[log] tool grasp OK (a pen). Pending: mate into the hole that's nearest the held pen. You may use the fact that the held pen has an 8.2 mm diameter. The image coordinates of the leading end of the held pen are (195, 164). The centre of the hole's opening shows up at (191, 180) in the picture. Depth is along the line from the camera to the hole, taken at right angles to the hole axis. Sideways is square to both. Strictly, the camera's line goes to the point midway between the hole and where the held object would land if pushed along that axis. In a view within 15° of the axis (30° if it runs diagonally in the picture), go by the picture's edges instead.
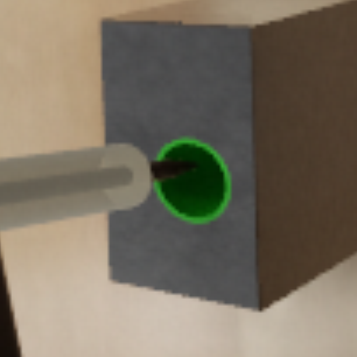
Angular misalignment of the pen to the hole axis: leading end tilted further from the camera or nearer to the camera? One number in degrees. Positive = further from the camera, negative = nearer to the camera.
-1.6

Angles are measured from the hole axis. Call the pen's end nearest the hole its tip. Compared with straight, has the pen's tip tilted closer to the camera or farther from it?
Closer to the camera.

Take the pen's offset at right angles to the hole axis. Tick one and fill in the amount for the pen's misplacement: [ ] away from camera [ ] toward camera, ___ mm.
Toward camera, 1.8 mm

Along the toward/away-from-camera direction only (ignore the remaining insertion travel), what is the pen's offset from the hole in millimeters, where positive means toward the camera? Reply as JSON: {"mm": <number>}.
{"mm": 1.8}
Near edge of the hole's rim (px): (222, 168)
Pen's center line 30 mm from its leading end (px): (55, 186)
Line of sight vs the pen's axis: 34.0°

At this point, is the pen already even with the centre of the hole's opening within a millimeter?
Yes
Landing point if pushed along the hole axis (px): (196, 164)
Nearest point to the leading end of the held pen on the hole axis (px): (190, 181)
